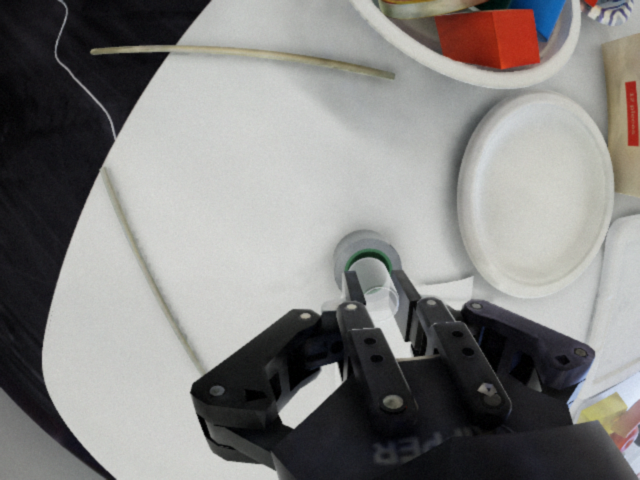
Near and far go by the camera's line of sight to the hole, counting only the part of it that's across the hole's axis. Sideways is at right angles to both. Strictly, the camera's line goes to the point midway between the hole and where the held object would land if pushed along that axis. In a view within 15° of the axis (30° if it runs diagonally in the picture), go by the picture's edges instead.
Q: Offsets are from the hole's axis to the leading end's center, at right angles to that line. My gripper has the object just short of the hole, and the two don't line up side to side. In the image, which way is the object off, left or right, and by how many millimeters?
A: Left, 1.8 mm
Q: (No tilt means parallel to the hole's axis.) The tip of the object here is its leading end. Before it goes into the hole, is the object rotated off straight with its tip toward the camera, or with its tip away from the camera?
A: It's rotated with its tip toward the camera.
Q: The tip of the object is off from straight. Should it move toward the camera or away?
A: away
